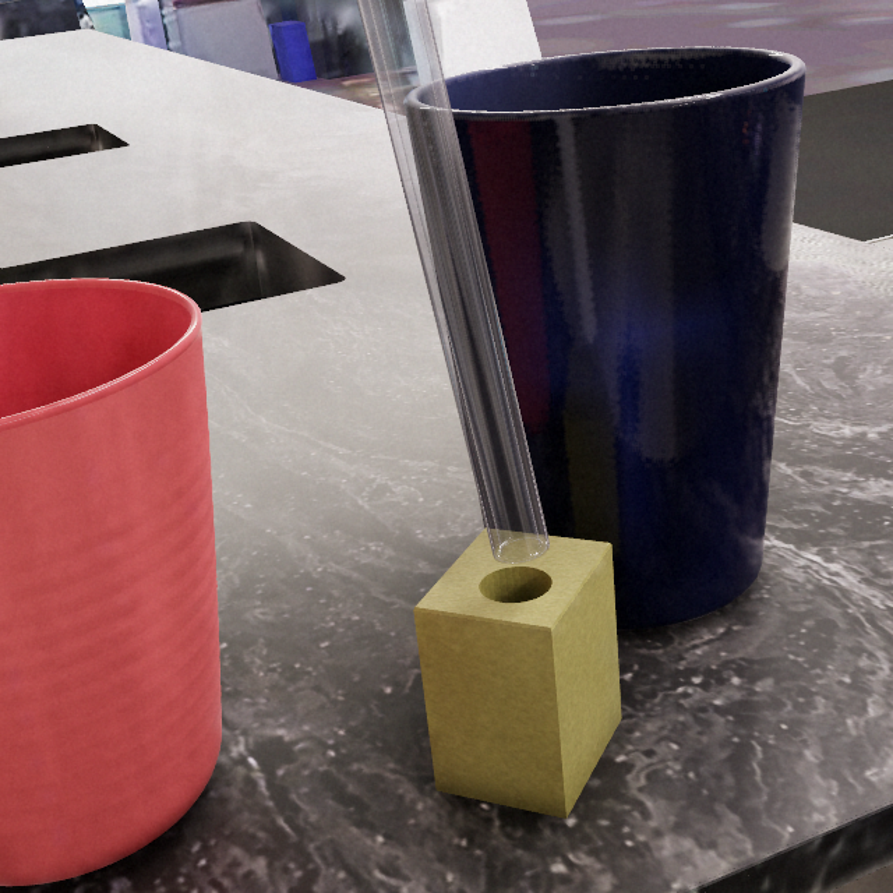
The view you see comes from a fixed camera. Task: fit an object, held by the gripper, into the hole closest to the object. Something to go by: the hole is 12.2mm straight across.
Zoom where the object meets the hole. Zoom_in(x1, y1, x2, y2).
zoom_in(270, 320, 690, 740)
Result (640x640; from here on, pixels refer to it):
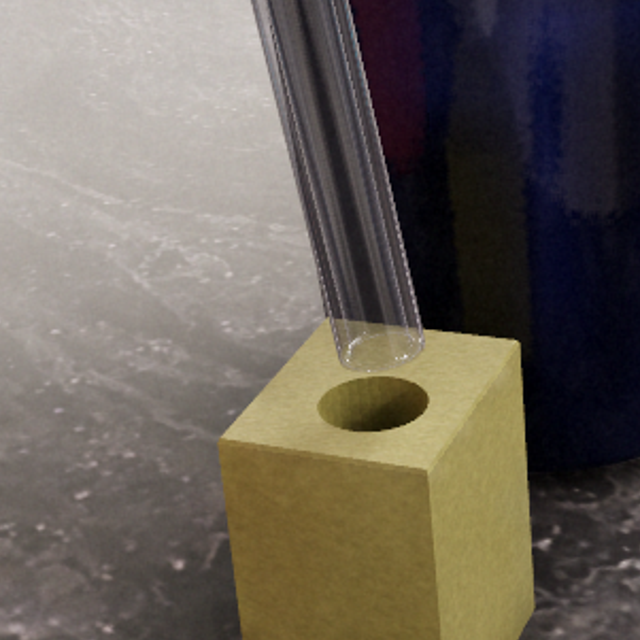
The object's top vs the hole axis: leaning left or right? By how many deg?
7° left
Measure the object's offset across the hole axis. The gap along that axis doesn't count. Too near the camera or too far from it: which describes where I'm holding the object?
Too near the camera.
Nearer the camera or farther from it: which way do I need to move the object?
Farther from it.
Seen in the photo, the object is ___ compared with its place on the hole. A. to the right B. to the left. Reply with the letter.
A
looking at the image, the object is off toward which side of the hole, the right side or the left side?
the right side
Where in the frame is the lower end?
(382, 350)
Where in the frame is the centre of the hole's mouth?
(373, 403)
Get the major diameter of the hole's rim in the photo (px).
112
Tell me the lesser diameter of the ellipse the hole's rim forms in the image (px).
55
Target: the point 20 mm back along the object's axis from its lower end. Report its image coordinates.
(341, 179)
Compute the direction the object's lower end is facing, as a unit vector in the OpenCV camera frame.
[0.23, 0.90, 0.38]
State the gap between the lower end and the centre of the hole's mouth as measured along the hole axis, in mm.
8.6
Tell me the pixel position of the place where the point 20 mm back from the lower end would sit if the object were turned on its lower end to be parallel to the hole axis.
(366, 176)
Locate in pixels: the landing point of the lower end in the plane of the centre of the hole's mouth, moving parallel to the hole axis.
(388, 422)
